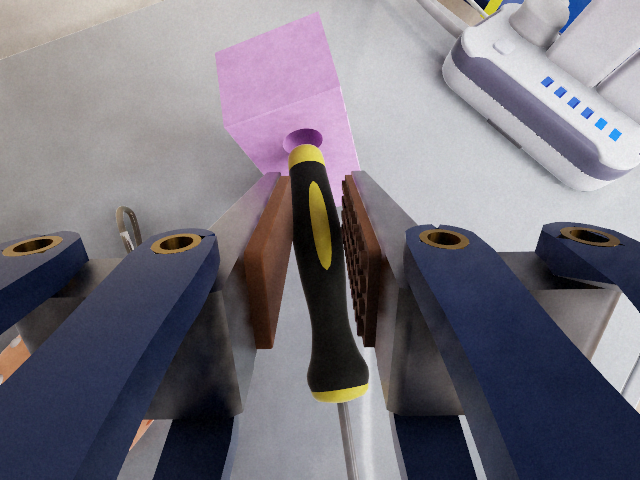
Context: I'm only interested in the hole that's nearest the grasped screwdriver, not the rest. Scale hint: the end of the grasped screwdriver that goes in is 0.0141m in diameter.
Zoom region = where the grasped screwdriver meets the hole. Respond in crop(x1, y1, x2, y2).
crop(200, 40, 420, 260)
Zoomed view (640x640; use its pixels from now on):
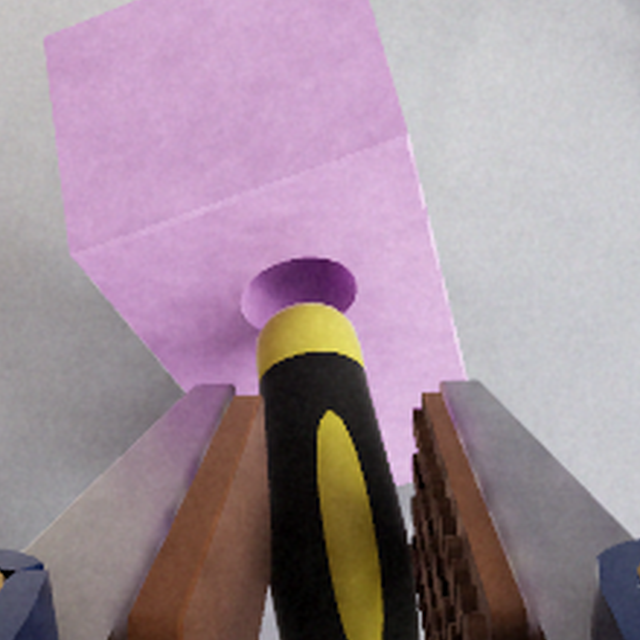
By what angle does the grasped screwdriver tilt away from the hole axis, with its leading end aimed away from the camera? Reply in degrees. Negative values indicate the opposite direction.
0.9
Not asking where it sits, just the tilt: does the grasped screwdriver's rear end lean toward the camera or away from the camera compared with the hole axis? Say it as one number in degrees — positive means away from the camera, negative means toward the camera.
-0.9
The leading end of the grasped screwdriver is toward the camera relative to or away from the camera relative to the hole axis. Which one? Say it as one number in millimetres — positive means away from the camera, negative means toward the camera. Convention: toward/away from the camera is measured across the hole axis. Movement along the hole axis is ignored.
-0.1
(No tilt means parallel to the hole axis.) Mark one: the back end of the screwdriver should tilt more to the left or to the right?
right
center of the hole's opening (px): (299,298)
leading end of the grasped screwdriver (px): (303,322)
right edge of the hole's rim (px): (356,285)
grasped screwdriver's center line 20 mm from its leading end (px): (323,458)
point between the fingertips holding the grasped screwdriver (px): (339,488)
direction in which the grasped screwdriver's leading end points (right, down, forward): [-0.14, -0.93, 0.35]
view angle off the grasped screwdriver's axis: 53.4 degrees
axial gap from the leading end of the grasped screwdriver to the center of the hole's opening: 3.9 mm
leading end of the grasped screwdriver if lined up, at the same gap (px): (304,322)
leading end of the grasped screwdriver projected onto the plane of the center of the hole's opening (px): (297,297)
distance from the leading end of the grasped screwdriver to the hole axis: 0.2 mm
